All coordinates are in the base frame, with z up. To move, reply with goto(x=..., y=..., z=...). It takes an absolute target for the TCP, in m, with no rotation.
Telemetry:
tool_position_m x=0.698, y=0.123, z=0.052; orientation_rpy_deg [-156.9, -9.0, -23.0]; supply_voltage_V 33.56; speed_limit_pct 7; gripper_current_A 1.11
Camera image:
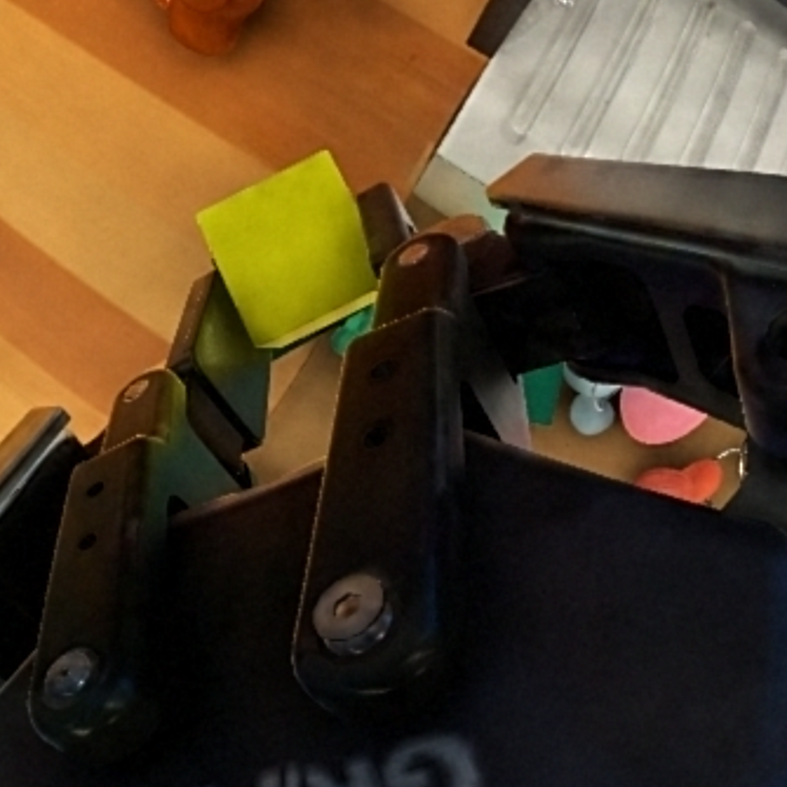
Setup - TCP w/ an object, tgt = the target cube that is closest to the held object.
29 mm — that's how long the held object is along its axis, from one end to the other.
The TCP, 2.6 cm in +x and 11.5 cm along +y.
goto(x=0.724, y=0.238, z=0.052)
